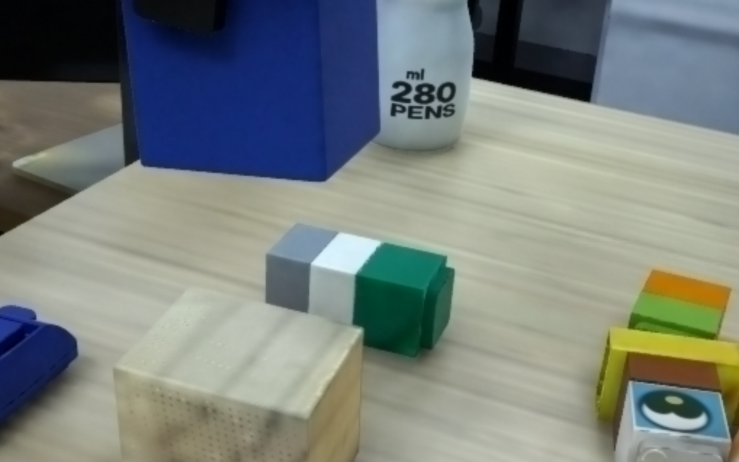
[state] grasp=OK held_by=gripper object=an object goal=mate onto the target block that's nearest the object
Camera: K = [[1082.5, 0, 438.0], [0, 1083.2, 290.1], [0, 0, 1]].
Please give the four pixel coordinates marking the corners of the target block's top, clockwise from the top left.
x=102, y=364, x=192, y=283, x=373, y=327, x=307, y=418
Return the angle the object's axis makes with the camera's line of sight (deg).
74°
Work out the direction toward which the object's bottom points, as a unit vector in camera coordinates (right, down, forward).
[0.00, 0.92, 0.40]
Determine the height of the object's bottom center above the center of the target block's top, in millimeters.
65.4 mm
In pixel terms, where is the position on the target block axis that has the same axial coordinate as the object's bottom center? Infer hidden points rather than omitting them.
x=246, y=145
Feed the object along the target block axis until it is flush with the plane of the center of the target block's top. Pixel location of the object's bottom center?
x=263, y=351
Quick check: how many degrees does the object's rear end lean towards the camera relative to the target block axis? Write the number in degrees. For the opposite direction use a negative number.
-7
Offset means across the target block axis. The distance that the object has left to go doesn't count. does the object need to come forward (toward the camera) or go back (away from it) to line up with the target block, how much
back, 3.7 mm
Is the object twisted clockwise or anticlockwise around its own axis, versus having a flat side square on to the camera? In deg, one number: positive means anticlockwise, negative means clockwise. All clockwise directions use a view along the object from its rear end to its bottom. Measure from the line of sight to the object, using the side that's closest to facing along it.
-26
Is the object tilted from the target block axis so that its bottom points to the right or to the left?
Right
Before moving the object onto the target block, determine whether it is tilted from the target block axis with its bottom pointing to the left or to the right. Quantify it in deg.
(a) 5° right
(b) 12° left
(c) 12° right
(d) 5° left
a
